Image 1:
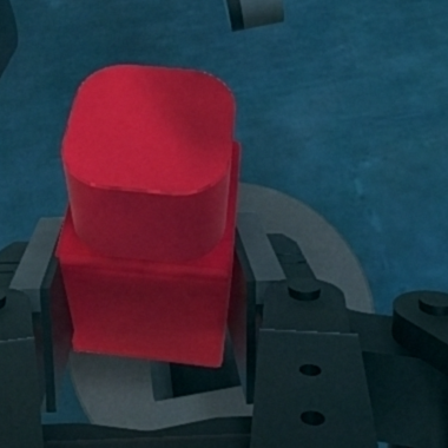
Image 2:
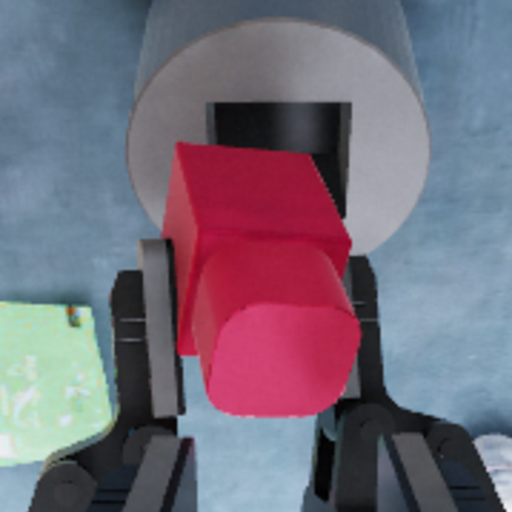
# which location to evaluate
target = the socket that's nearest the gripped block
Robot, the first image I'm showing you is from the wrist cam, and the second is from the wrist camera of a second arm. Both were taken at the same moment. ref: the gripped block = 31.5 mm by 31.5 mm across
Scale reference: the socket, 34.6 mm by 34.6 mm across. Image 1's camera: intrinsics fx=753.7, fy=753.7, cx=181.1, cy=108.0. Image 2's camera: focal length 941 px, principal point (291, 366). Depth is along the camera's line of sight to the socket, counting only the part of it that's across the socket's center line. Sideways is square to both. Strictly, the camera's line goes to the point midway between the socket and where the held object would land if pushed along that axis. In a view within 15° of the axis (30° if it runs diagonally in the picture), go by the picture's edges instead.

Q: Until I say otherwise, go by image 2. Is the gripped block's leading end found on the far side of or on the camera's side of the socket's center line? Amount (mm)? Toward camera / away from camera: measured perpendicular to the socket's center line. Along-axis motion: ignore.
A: Camera's side, 0.3 mm

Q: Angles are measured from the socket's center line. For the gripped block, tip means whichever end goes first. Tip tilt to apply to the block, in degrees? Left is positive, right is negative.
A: -11°

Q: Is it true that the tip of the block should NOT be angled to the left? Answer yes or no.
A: yes

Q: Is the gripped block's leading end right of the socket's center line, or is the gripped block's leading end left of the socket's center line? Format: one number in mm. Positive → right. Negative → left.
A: -11.0

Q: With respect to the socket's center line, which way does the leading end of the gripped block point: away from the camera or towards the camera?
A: Away

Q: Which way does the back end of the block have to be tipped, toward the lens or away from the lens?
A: Away from the lens

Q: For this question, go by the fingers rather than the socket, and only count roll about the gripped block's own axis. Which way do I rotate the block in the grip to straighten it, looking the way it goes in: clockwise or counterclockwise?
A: counterclockwise

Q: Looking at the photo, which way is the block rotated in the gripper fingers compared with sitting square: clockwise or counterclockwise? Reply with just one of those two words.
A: clockwise

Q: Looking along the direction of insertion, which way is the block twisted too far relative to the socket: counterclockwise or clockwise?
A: clockwise

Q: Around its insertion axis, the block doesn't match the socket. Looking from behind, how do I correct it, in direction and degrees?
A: Counter-clockwise by 13°
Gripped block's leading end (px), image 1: (156, 293)
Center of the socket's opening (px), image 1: (215, 316)
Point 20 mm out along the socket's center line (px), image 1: (203, 284)
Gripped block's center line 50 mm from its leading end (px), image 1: (151, 152)
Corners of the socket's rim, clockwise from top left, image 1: (139, 264), (271, 238), (301, 374), (153, 401)
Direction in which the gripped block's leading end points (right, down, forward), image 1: [-0.01, 0.67, 0.74]
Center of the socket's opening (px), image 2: (279, 164)
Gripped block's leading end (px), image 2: (233, 208)
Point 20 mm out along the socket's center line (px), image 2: (280, 212)
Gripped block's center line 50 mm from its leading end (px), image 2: (275, 338)
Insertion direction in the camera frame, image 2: [-0.02, -0.72, 0.69]
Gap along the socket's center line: 18.7 mm
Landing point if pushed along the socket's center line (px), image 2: (234, 162)
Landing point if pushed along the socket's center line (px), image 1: (171, 322)

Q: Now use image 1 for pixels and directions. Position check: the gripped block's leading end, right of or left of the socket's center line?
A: Left

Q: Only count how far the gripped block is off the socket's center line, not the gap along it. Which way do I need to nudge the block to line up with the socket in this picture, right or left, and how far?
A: Right, 10.4 mm

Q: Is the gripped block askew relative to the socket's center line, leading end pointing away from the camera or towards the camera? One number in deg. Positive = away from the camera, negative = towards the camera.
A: -2

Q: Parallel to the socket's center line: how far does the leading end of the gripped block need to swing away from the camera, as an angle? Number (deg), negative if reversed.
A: 2

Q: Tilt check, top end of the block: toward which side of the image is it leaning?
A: Right
